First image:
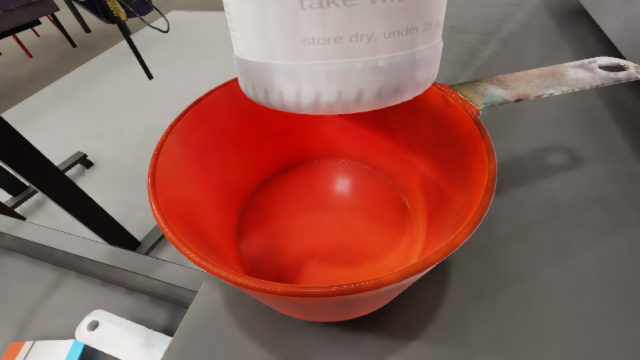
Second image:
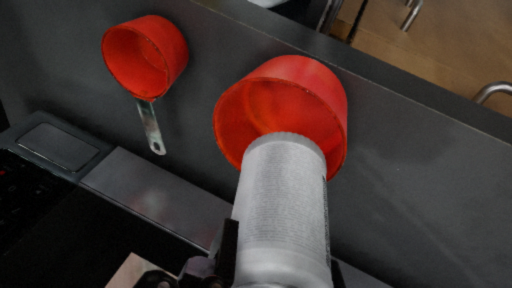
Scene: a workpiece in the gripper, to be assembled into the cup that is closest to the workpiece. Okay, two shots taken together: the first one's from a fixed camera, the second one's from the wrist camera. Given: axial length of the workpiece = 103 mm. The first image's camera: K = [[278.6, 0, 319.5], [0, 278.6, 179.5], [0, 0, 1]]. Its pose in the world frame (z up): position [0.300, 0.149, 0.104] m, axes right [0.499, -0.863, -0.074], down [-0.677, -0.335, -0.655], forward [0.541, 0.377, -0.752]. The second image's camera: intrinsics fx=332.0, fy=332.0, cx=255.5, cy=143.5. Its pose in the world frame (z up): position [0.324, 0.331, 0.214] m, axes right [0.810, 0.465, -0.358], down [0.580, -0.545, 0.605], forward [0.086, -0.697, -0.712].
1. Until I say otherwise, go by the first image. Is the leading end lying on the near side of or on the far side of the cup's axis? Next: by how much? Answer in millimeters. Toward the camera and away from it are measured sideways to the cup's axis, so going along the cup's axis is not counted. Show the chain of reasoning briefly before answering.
The first image: leading end at (336, 83), cup at (317, 133)
The second image: leading end at (284, 161), cup at (275, 141)
Let g be the gap along the axis, d the offset away from the first image's camera, and s the offset to the right in the first image
s ≈ 6.3 mm
In the first image it looks 13.2 mm out along the axis: 0.77 g + 0.63 d - 0.03 s = 13.2
In the second image it looks 11.0 mm across the axis (right is positive): 0.94 d + 0.35 s = 11.0
Solving: g = 9.7 mm, d = 9.4 mm
=> far side, 9.4 mm
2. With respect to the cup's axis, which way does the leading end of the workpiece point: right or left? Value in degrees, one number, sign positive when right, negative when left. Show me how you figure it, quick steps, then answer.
Leading end at (336, 83)
10 mm back along its center line: (334, 45)
If it were straight, that would be at (335, 48)
The difference has a component of 0.3 px right
At about 3.84 px/mm, that's 0.3 / 3.84 = 0.1 mm
Its back end leans asin(0.1 / 10) = 1° that way, so its leading end points left
=> -1
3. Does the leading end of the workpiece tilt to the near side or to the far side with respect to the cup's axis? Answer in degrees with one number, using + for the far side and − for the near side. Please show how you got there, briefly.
If it were straight, the workpiece would be seen about 60° from end-on
It's seen about 74° from end-on
Its back end leans 74 - 60 = 14° to the far side, so its leading end points to the near side
=> -14
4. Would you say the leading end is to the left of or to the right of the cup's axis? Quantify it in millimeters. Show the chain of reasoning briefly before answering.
Leading end at (336, 83), cup at (317, 133)
Gap along the axis ≈ 9.7 mm
Pushed straight in, it lands at (337, 112)
Its miss has a component of 21.0 px right
Scale that way ≈ 3.33 px/mm
Offset = 21.0 / 3.33 = 6.3 mm
=> right, 6.3 mm
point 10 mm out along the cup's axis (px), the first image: (314, 103)
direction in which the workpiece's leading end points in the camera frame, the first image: [0.07, 0.82, 0.57]
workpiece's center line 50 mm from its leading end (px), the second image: (278, 225)
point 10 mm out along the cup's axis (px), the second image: (270, 150)
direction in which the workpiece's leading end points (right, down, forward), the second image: [0.12, -0.64, 0.76]
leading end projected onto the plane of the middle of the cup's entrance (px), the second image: (288, 151)
